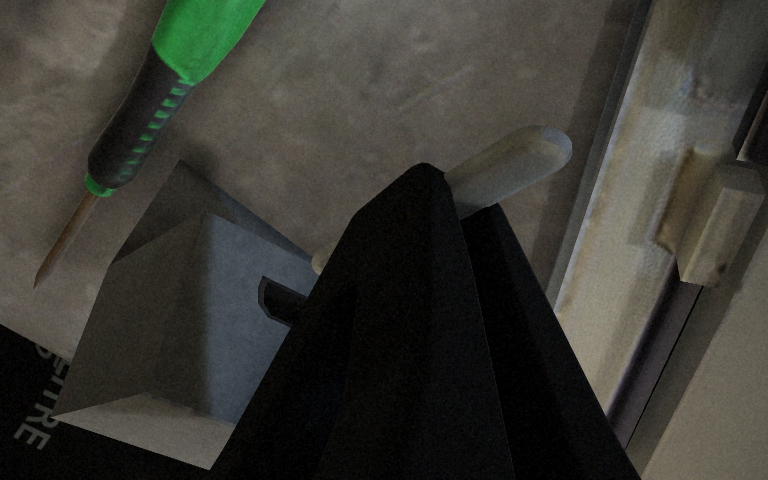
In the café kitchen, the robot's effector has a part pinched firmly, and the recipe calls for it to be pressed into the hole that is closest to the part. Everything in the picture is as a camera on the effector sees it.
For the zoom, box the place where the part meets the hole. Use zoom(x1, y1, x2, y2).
zoom(160, 210, 330, 380)
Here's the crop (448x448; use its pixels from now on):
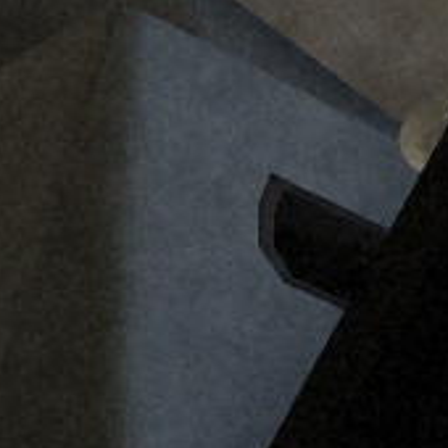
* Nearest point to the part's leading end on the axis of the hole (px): (444, 218)
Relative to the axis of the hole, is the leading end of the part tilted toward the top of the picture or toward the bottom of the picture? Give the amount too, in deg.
5° down
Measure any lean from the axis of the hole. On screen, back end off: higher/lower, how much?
Higher, 5°
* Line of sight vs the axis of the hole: 34°
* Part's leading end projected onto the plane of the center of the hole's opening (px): (322, 210)
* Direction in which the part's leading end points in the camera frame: [-0.53, 0.30, 0.79]
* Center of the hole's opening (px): (337, 255)
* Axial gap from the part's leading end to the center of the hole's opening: 10.6 mm
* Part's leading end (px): (428, 170)
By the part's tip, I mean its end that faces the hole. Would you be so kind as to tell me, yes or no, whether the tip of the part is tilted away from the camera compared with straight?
Yes
